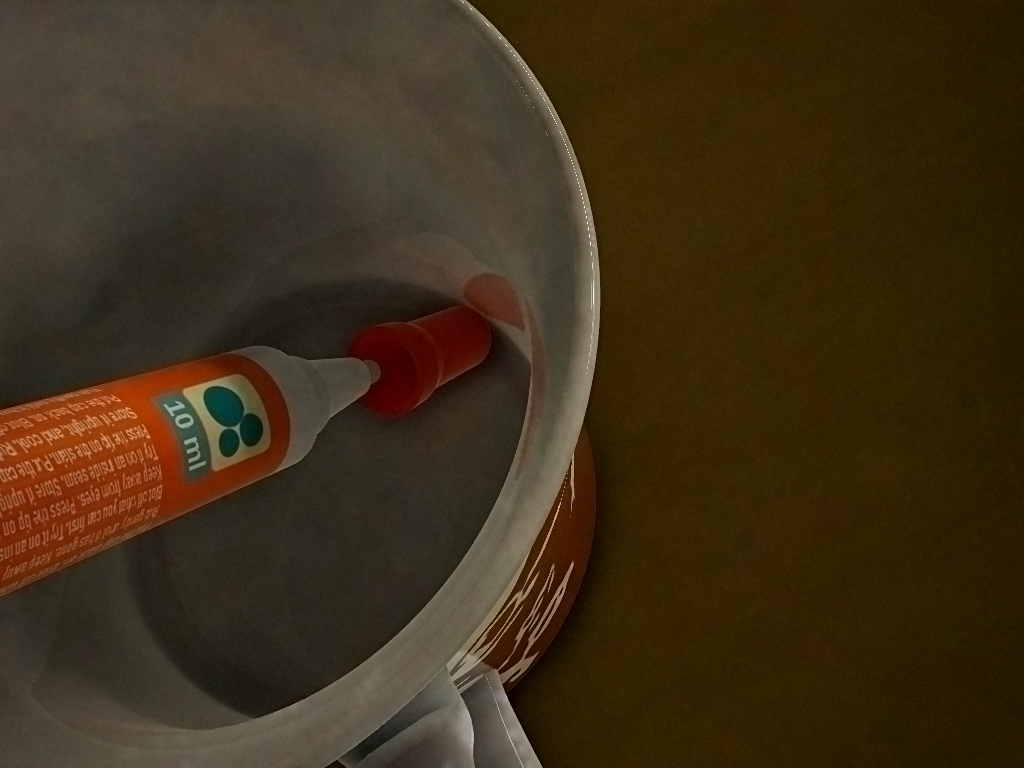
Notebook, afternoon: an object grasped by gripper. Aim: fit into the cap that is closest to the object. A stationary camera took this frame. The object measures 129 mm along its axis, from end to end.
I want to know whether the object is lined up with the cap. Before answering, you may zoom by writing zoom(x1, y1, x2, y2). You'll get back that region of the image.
zoom(240, 260, 460, 480)
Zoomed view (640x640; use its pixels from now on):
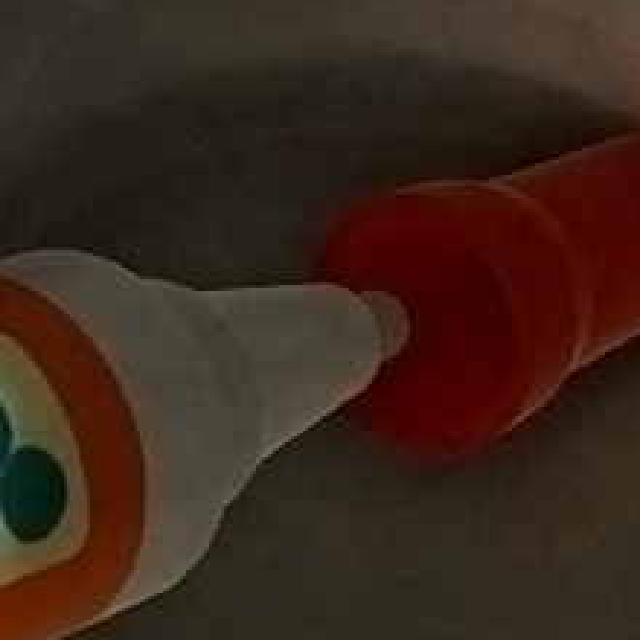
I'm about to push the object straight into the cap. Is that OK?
Not yet. Tilt the object's back end 3 deg toward the bottom of the picture and 2 deg away from the viewer, pivoting on its leading end. Then guide it straight in.
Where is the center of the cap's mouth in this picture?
[417, 326]
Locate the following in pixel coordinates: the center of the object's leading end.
[388, 320]
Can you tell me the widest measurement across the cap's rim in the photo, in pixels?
227 px
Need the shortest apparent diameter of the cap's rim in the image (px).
180 px
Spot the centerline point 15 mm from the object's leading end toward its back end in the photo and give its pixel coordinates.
[215, 381]
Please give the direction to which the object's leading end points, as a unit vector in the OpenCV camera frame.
[0.42, -0.21, 0.88]
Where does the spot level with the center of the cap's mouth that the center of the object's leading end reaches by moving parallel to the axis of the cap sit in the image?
[433, 300]
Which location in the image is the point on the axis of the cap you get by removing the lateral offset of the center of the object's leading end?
[372, 347]
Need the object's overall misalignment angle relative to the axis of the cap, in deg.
4 deg
